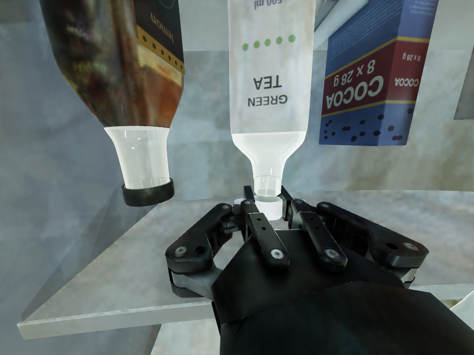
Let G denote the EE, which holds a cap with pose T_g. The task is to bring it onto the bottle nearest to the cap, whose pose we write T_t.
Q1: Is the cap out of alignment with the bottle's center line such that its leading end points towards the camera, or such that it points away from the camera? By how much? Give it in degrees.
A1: 7° away
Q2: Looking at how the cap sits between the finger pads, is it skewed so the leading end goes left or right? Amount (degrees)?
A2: 0°
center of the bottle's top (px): (267, 192)
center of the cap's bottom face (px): (266, 198)
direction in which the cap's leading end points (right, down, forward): [-0.01, -0.99, -0.12]
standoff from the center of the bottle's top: 7.4 mm
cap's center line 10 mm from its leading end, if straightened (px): (266, 207)
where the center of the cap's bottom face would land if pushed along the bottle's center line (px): (266, 191)
